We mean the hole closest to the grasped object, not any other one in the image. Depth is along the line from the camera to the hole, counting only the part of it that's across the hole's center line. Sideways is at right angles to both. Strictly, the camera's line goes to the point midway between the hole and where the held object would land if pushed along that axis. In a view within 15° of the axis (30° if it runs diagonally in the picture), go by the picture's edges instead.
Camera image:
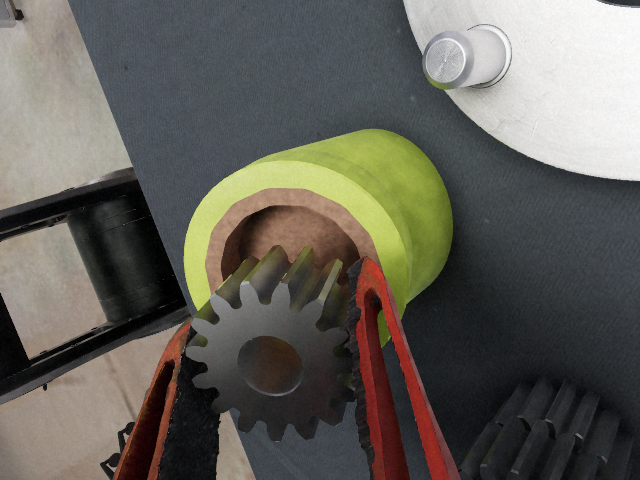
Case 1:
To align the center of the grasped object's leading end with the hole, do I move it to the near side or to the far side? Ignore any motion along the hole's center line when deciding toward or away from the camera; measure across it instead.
near side
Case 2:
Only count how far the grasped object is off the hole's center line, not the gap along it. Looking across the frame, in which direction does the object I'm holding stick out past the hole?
To the right.
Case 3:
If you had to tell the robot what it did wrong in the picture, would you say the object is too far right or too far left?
I'd say it's too far right.
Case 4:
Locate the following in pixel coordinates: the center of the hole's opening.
[291, 276]
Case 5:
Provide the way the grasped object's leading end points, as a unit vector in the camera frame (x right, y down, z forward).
[0.20, -0.32, 0.93]
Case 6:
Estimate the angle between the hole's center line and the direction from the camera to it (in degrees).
27
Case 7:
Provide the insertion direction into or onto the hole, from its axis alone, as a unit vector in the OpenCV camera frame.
[0.21, -0.32, 0.92]
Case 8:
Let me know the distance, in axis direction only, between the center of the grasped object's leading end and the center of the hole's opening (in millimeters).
10.7
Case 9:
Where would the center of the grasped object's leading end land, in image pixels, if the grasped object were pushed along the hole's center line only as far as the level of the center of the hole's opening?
[306, 300]
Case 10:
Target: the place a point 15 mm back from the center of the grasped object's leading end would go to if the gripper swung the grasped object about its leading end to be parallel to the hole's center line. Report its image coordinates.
[281, 344]
